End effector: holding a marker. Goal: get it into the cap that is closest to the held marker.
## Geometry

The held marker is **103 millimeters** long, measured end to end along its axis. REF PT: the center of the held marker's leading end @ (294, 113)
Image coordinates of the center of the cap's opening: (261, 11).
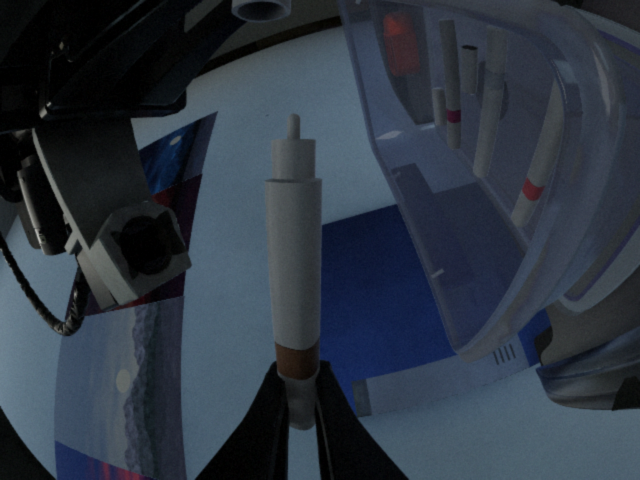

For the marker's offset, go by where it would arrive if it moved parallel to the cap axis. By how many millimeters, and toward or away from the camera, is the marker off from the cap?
1.4 mm away from the camera.
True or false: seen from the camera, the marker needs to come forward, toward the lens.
True
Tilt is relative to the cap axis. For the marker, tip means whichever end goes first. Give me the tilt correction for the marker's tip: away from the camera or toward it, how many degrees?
Toward the camera, 2°
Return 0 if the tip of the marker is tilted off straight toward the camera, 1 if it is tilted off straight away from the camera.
1
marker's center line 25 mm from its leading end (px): (294, 217)
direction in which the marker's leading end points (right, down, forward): [0.01, -0.95, -0.32]
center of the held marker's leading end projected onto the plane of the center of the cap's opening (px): (295, 13)
